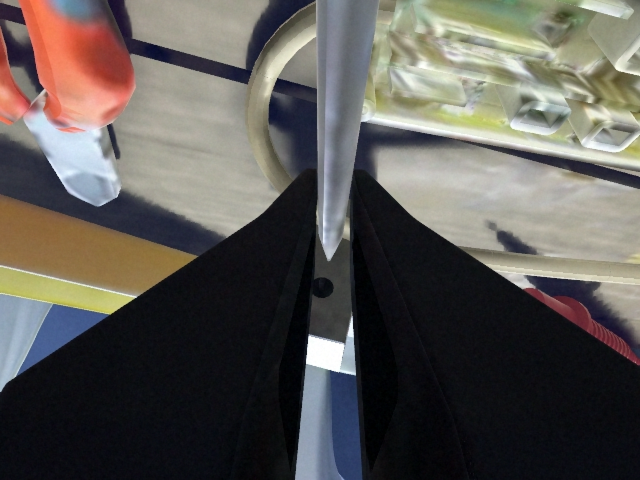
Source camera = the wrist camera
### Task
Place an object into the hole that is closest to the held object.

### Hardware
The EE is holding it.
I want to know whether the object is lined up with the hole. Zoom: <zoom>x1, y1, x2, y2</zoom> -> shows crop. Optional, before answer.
<zoom>260, 180, 430, 350</zoom>
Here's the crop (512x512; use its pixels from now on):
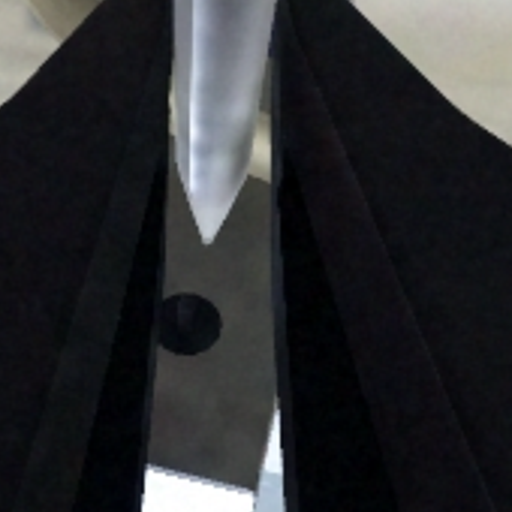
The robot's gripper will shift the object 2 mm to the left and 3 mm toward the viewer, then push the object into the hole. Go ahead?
Not yet. Swing the object's back end 10° away from the viewer, pivoting on its leading end. Then make that move, and guide it straight in.
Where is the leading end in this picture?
(207, 240)
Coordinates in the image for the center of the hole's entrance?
(186, 323)
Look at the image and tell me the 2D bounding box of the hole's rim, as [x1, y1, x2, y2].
[150, 293, 222, 355]
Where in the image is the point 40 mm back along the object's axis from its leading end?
(220, 50)
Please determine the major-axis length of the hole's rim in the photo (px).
71 px
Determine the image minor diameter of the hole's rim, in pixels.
62 px
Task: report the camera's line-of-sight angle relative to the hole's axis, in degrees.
29°
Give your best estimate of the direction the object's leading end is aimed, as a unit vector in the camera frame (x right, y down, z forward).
[-0.01, 0.44, 0.90]
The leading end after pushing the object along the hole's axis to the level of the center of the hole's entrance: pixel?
(203, 304)
